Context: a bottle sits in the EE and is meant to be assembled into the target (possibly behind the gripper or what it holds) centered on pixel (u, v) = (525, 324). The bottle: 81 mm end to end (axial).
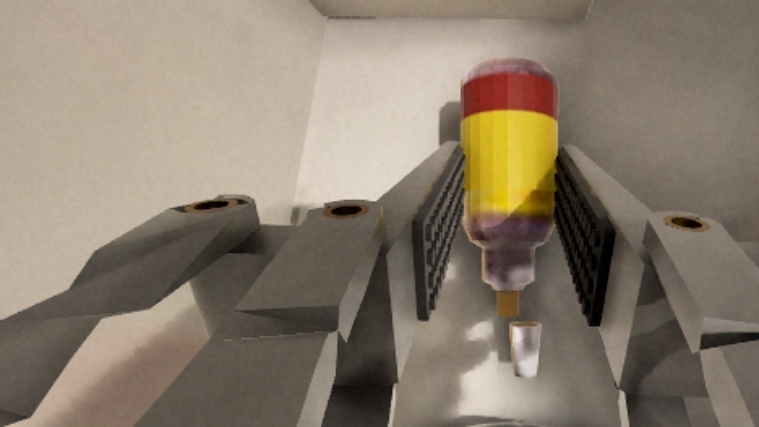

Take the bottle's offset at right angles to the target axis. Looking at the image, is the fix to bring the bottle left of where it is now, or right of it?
The fix is to bring it right.
